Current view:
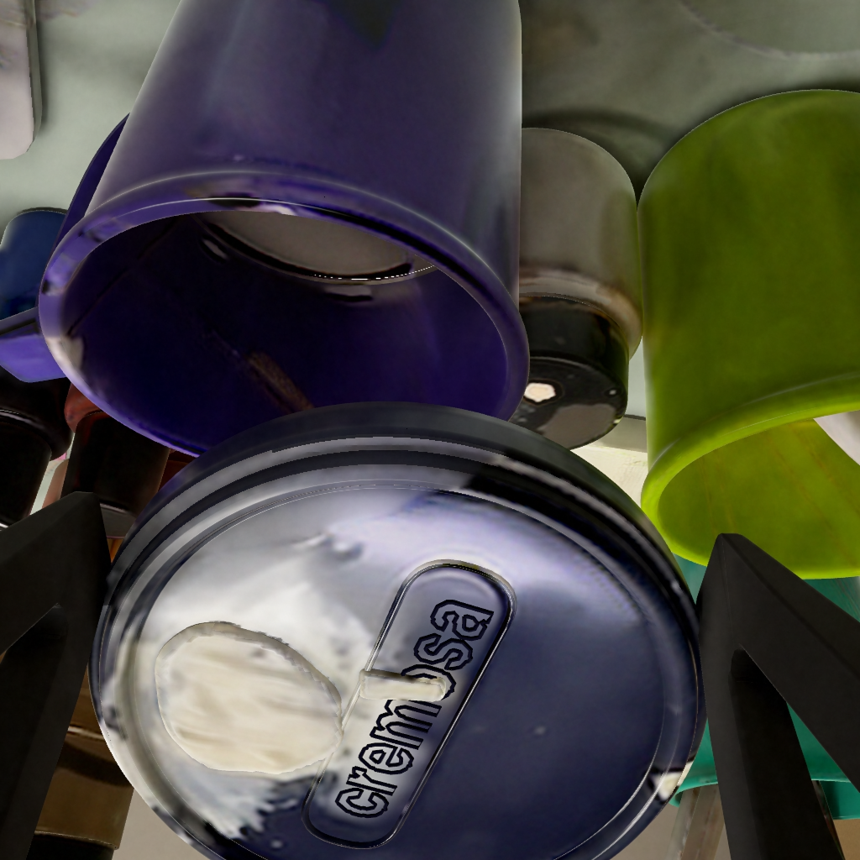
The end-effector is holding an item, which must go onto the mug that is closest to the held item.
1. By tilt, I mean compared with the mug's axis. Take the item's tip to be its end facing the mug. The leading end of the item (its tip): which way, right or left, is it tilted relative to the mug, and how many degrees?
Right, 2.3°
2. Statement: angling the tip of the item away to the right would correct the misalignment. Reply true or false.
false
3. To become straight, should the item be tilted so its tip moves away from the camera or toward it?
It should be tilted so its tip moves toward the camera.
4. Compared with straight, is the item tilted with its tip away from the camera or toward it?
It's tilted with its tip away from the camera.
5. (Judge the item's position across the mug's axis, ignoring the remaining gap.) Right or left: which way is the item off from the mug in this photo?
It's off to the right.
